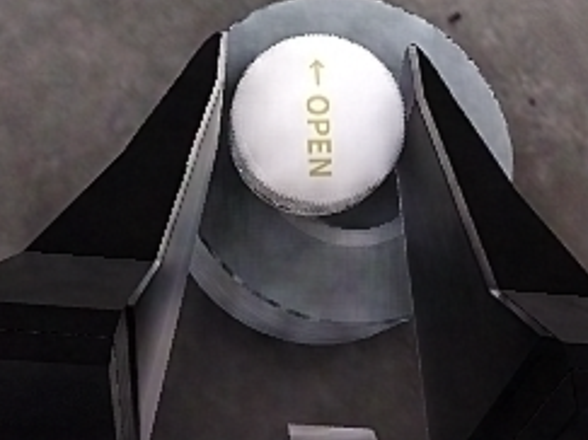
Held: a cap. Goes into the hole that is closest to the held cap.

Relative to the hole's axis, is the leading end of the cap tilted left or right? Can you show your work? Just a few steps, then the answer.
Leading end at [310, 134]
10 mm back along its center line: [317, 123]
If it were straight, that would be at [322, 116]
The difference has a component of 4.9 px left
At about 5.66 px/mm, that's 4.9 / 5.66 = 0.9 mm
Its top leans asin(0.9 / 10) = 5° that way, so its leading end points right
Final answer: Right

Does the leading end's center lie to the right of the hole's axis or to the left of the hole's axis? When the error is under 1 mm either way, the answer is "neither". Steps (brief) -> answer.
Leading end at [310, 134], hole at [349, 148]
Gap along the axis ≈ 5.8 mm
Pushed straight in, it lands at [304, 144]
Its miss has a component of 45.1 px left
Scale that way ≈ 5.14 px/mm
Offset = 45.1 / 5.14 = 8.8 mm
Final answer: Left

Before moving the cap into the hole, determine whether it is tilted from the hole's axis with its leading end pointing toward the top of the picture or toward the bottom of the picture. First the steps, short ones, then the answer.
Leading end at [310, 134]
10 mm back along its center line: [317, 123]
If it were straight, that would be at [322, 116]
The difference has a component of 7.3 px toward the bottom of the picture
At about 5.42 px/mm, that's 7.3 / 5.42 = 1.3 mm
Its top leans asin(1.3 / 10) = 7° that way, so its leading end points toward the top of the picture
Final answer: Up

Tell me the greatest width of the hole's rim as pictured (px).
167 px

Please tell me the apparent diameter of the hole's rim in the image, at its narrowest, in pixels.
152 px

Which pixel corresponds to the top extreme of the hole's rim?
[348, 71]

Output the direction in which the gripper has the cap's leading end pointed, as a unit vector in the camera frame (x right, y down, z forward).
[-0.10, 0.22, 0.97]

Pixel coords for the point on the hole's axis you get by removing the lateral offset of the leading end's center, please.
[357, 138]
